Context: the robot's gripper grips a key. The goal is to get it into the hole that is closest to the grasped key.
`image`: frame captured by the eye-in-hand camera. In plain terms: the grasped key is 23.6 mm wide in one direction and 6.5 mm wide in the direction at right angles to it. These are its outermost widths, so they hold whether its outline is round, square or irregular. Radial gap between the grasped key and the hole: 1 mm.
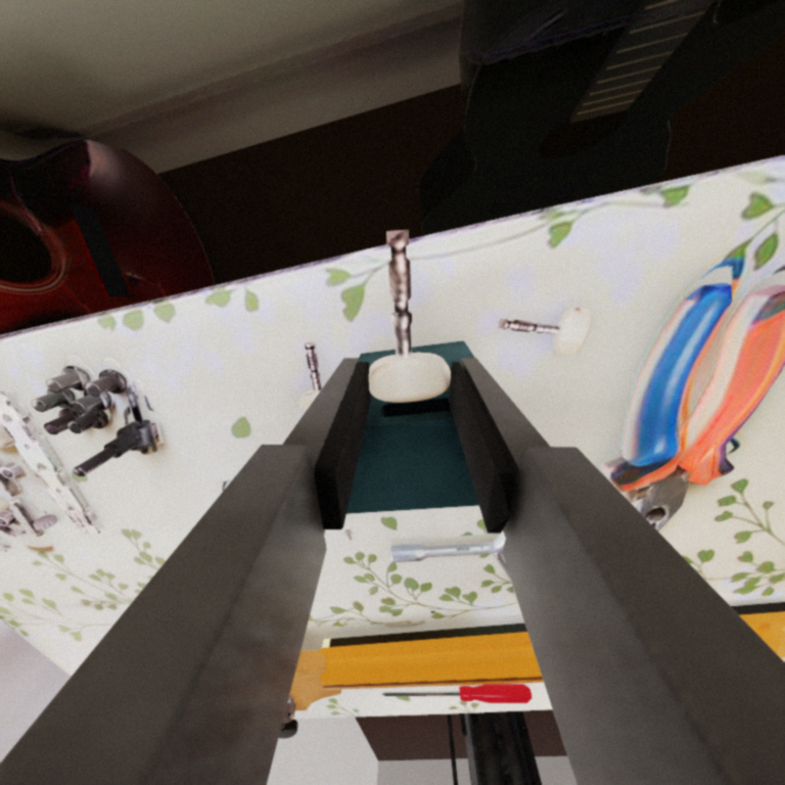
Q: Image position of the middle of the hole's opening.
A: (423, 406)
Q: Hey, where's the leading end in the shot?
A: (410, 398)
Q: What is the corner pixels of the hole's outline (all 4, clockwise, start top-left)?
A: (382, 404), (464, 396), (469, 408), (379, 417)
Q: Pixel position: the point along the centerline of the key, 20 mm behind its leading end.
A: (406, 332)
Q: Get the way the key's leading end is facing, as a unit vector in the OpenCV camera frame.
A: [0.08, 0.88, 0.47]
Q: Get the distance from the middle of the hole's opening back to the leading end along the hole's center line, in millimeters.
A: 2.9
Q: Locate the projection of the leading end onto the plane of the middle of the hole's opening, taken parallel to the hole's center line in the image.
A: (411, 406)
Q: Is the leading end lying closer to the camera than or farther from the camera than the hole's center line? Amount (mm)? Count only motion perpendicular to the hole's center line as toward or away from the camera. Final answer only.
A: 0.7 mm farther
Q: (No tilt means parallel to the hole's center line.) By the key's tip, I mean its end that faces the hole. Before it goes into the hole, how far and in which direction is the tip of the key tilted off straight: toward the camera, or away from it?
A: 5.1° away from the camera
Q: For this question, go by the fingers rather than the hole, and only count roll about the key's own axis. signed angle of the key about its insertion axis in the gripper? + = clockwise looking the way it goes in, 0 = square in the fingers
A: -6.1°
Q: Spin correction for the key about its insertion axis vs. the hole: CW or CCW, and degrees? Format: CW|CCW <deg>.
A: CW 7.1
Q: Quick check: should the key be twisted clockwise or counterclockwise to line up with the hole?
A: clockwise
